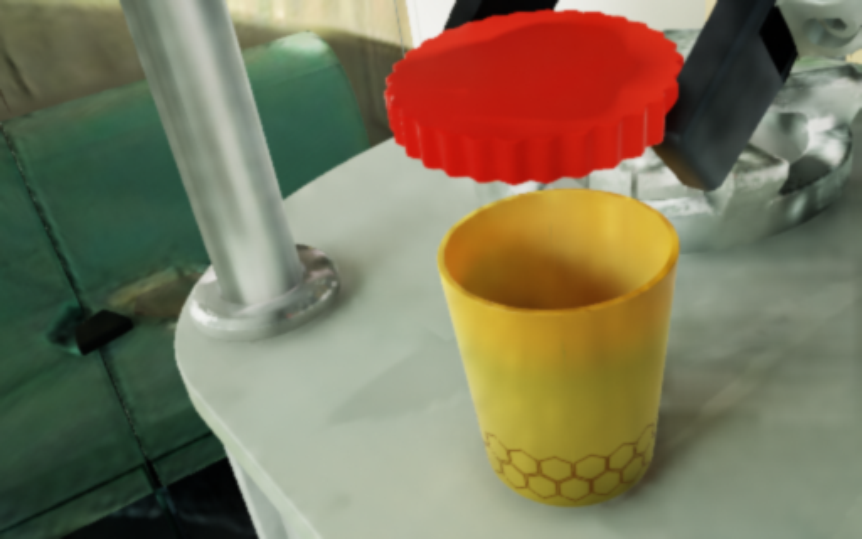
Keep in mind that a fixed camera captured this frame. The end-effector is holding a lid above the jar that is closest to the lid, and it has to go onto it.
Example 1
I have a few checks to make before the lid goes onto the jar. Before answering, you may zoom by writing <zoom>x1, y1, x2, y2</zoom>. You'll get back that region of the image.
<zoom>340, 0, 820, 480</zoom>
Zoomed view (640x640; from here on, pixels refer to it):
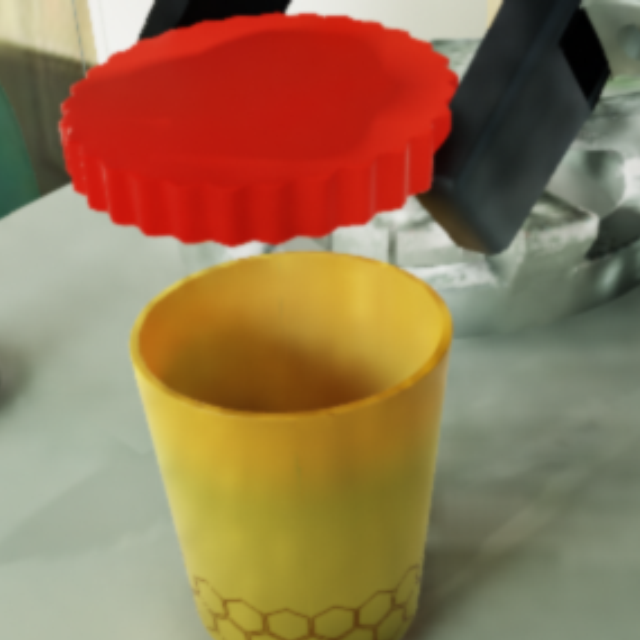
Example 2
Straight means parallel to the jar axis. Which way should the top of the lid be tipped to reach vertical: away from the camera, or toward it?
away
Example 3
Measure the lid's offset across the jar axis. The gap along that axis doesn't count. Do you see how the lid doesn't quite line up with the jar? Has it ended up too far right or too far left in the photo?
It's ended up too far left.
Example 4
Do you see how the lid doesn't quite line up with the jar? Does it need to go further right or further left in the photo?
It needs to go further right.
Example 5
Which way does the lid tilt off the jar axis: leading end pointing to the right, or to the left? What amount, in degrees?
Left, 1°
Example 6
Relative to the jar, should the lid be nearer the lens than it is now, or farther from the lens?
Nearer
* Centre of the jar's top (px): [286, 323]
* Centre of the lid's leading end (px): [256, 143]
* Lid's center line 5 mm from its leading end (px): [254, 108]
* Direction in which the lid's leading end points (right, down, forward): [0.13, 0.78, 0.62]
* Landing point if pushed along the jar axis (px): [271, 315]
